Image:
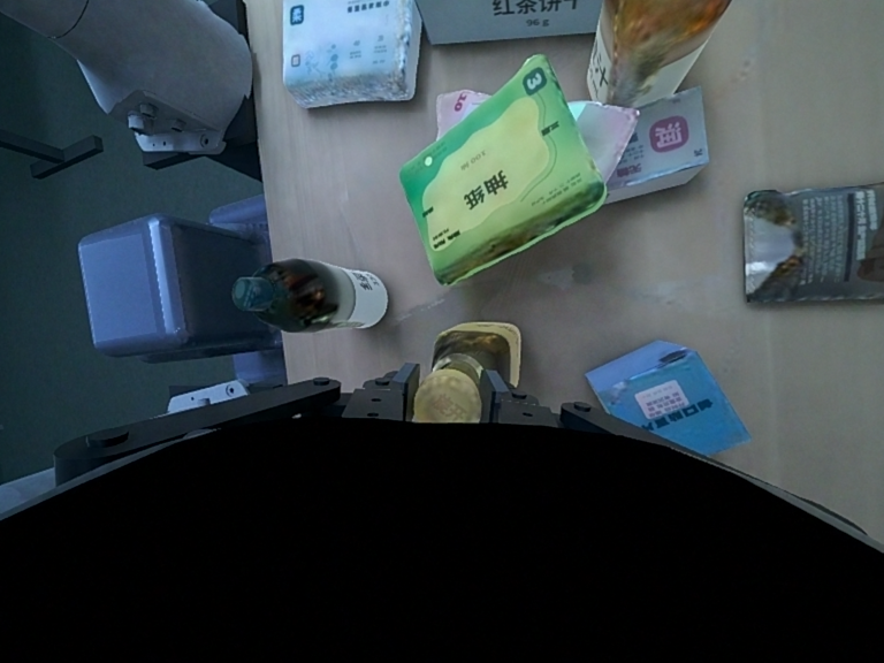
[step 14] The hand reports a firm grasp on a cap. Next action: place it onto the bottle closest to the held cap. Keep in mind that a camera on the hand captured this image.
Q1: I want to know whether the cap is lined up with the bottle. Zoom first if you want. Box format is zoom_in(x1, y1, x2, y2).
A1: zoom_in(410, 310, 540, 440)
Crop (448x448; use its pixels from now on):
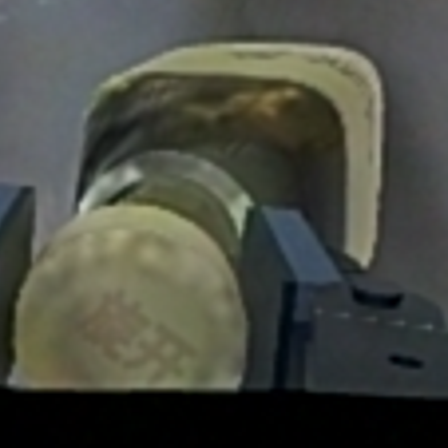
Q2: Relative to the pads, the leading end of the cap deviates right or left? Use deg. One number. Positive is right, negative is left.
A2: +1
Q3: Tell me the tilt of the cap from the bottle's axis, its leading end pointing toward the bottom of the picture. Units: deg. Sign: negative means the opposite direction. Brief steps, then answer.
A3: Leading end at (130, 305)
10 mm back along its center line: (127, 331)
If it were straight, that would be at (108, 327)
The difference has a component of 3.6 px toward the bottom of the picture
At about 7.59 px/mm, that's 3.6 / 7.59 = 0.5 mm
Its rear end leans asin(0.5 / 10) = 3° that way, so its leading end points toward the top of the picture
Answer: -3
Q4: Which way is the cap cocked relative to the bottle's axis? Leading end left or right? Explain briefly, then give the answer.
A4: Leading end at (130, 305)
10 mm back along its center line: (127, 331)
If it were straight, that would be at (108, 327)
The difference has a component of 17.7 px right
At about 7.46 px/mm, that's 17.7 / 7.46 = 2.4 mm
Its rear end leans asin(2.4 / 10) = 14° that way, so its leading end points left
Answer: left
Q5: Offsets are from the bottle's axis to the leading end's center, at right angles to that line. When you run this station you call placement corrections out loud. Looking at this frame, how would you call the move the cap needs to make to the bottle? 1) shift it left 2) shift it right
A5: 1
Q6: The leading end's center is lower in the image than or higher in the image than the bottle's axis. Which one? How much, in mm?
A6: higher, 2.9 mm
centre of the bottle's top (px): (148, 266)
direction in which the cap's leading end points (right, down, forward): [0.06, -0.12, 0.99]
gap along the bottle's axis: 31.8 mm
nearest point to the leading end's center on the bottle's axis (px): (88, 322)
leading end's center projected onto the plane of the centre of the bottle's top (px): (183, 252)
